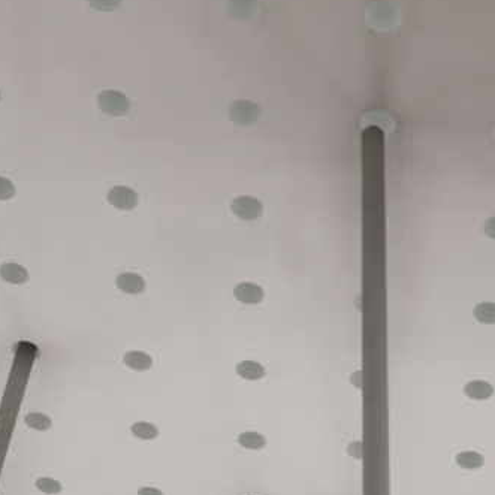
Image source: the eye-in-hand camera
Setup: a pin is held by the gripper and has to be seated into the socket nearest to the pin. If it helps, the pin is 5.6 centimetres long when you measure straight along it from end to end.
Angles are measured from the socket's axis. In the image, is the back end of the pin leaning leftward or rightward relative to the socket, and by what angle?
Rightward, 6°

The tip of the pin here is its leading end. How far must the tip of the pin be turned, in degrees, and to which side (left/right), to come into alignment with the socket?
6 degrees, right
